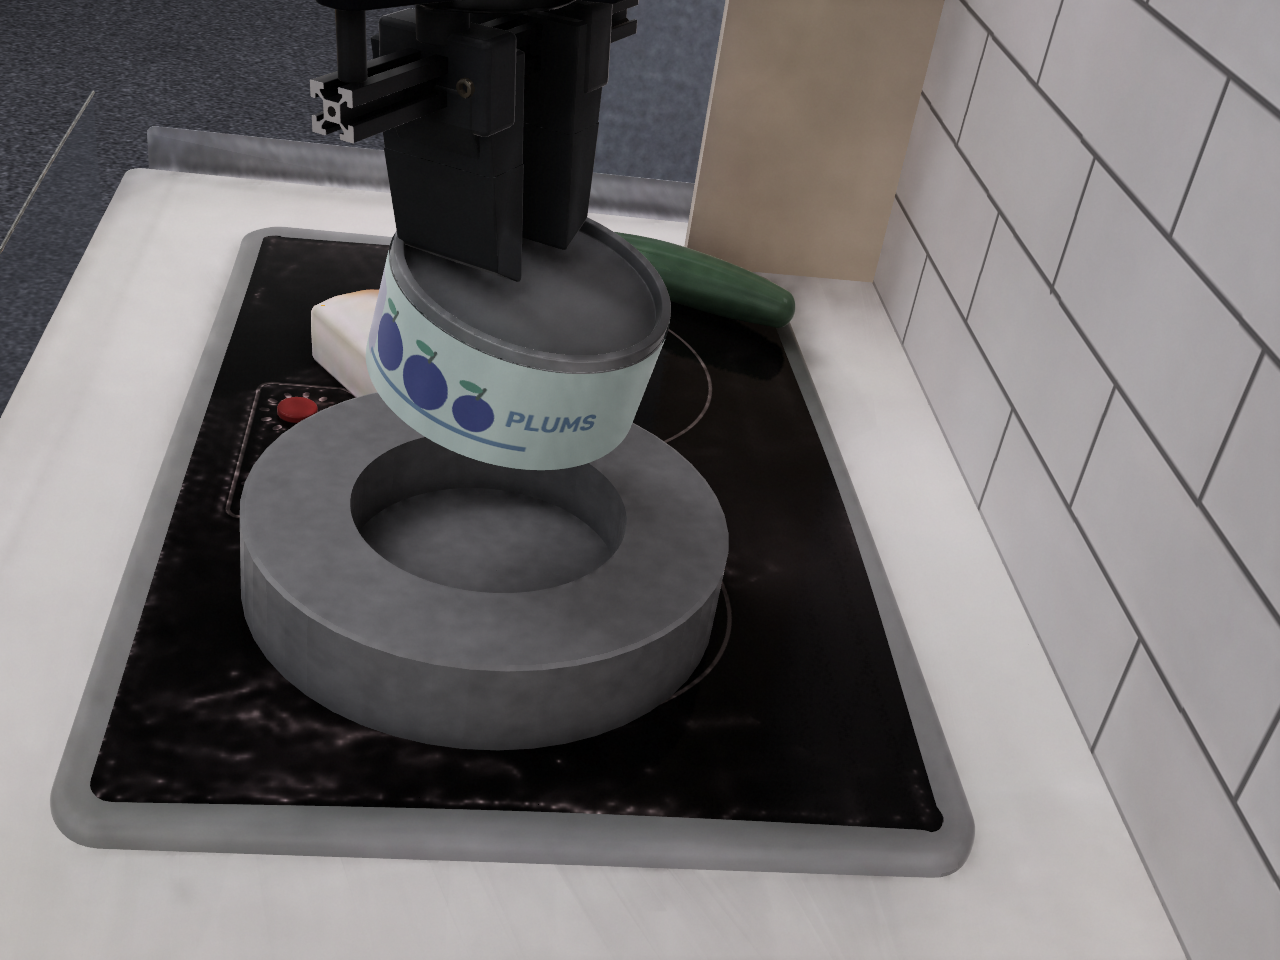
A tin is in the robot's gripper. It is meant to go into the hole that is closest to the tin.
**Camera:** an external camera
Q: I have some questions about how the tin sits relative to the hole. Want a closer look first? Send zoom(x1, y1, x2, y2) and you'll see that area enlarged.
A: zoom(160, 210, 780, 830)
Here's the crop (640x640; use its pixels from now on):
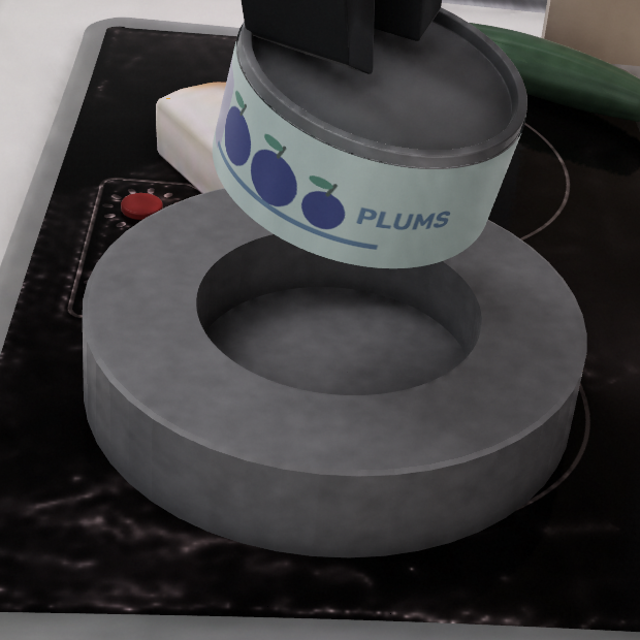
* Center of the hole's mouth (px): (341, 305)
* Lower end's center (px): (354, 172)
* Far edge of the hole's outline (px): (348, 229)
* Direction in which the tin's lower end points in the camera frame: [-0.30, 0.73, 0.62]
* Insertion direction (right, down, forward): [-0.14, 0.82, 0.55]
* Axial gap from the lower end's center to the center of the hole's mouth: 34.3 mm
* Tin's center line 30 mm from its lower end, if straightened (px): (366, 51)
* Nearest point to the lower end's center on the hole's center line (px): (353, 181)
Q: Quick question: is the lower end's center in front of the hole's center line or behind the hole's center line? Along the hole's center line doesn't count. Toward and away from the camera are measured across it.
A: Behind
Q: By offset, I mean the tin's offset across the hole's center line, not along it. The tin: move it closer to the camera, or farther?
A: Closer
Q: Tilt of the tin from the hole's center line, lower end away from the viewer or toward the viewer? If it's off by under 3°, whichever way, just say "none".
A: Away
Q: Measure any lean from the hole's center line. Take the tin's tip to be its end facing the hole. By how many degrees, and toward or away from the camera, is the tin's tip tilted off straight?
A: 6.3 degrees, away from the camera.
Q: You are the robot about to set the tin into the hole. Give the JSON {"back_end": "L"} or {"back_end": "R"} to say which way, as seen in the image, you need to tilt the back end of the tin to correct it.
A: {"back_end": "L"}
